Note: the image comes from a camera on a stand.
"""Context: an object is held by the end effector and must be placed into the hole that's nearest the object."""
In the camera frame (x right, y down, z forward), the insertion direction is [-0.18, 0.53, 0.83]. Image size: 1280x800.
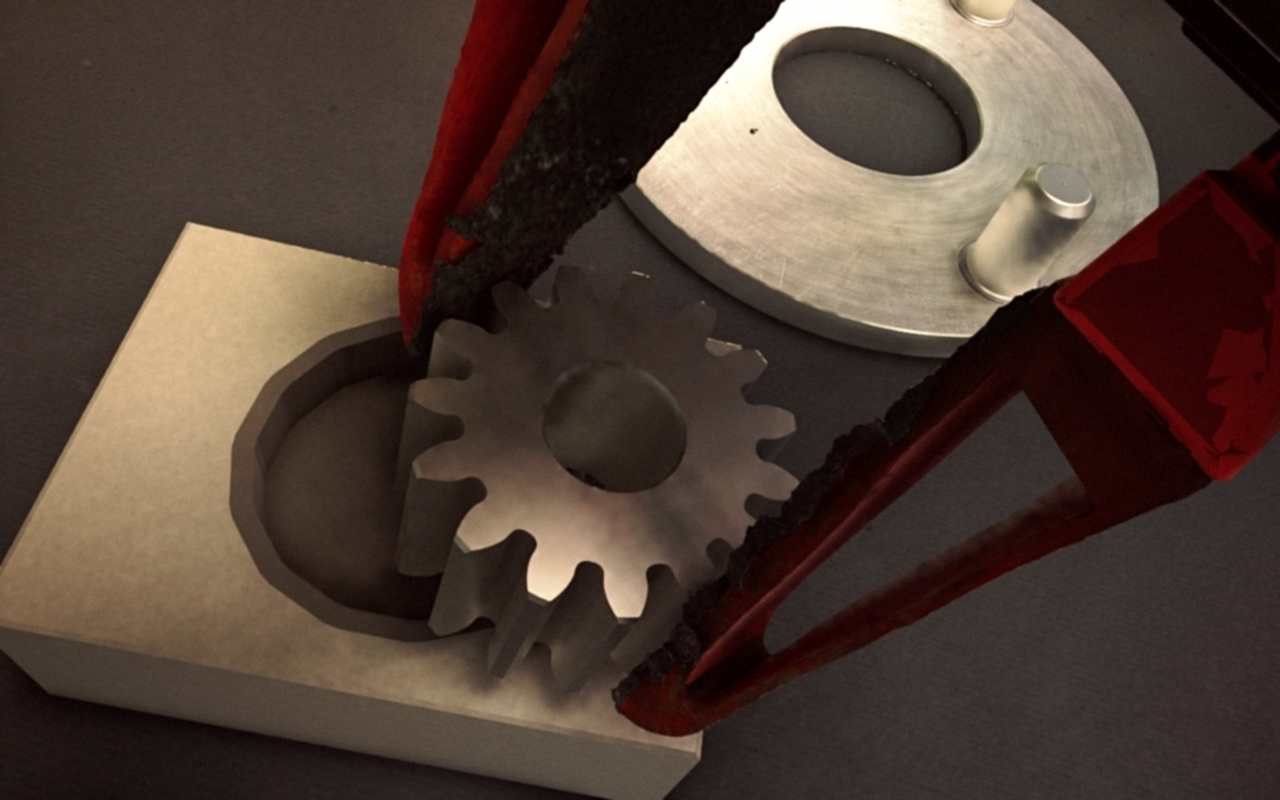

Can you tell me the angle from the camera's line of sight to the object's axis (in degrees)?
27
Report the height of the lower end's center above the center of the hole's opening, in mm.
8.1
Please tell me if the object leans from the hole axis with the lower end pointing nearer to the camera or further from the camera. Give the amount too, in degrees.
1 degree further
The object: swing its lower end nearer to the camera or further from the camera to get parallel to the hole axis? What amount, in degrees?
1 degree nearer
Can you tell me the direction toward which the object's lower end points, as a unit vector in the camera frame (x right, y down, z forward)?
[-0.27, 0.51, 0.82]
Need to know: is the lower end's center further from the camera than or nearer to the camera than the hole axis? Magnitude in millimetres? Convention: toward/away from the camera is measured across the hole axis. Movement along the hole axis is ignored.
10.7 mm nearer
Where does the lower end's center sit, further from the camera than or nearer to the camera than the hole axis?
Nearer
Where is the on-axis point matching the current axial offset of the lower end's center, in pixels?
(424, 432)
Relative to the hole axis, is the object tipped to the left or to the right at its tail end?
Right
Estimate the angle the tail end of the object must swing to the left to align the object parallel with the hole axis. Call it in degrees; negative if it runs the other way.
+6
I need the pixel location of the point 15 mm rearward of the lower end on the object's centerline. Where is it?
(592, 468)
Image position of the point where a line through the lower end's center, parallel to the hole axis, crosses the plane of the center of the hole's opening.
(557, 549)
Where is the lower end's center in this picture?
(564, 522)
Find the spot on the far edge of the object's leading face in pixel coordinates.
(575, 381)
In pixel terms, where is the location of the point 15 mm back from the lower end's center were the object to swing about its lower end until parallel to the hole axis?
(579, 465)
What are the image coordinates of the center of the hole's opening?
(424, 462)
